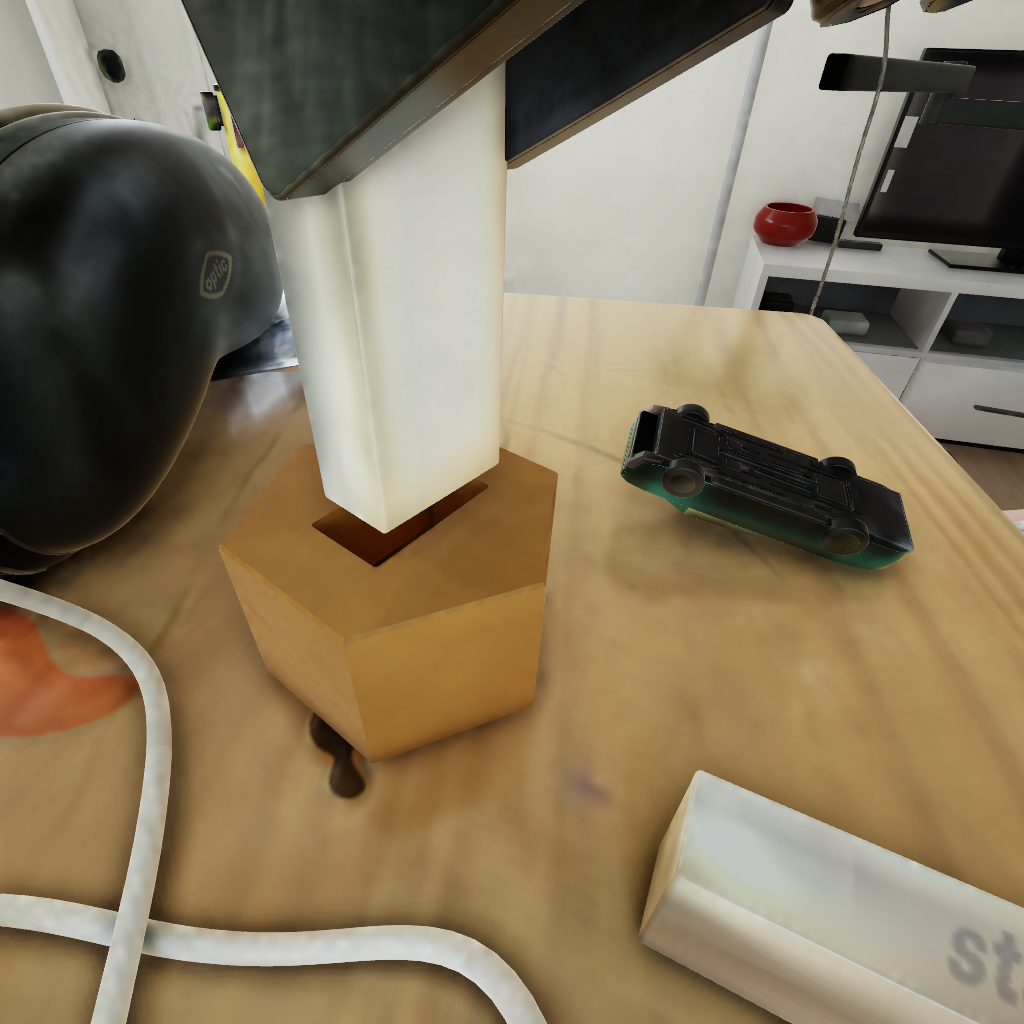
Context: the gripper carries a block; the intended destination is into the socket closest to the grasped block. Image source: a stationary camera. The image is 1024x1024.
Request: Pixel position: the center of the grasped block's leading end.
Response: [416, 480]
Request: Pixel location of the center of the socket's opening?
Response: [404, 504]
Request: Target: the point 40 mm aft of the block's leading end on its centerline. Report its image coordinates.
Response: [395, 209]
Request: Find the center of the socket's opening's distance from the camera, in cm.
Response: 10.1 cm
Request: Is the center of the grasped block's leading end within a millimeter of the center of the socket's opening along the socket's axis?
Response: No
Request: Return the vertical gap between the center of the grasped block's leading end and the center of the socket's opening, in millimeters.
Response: 7.4 mm
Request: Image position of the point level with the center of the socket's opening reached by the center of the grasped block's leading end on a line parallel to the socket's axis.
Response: [419, 514]
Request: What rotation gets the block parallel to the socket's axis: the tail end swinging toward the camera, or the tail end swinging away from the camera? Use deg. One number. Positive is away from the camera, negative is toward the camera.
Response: -1
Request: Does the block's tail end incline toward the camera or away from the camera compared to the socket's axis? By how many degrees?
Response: Away, 1 degree
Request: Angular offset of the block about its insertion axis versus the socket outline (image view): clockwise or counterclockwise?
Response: clockwise
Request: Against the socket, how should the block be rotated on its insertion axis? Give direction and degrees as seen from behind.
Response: Anticlockwise 2°
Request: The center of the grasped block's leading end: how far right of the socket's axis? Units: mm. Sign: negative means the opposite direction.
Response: 2.5
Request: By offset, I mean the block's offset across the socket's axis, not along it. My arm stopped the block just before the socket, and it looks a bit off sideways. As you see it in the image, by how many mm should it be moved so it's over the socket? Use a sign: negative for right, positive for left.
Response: +2.5 mm
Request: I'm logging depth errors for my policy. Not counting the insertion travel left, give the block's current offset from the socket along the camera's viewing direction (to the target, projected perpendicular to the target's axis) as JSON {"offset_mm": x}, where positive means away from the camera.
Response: {"offset_mm": -3.3}
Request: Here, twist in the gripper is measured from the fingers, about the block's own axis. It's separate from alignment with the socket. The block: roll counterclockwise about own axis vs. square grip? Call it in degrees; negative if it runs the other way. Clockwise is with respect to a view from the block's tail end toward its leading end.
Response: 0
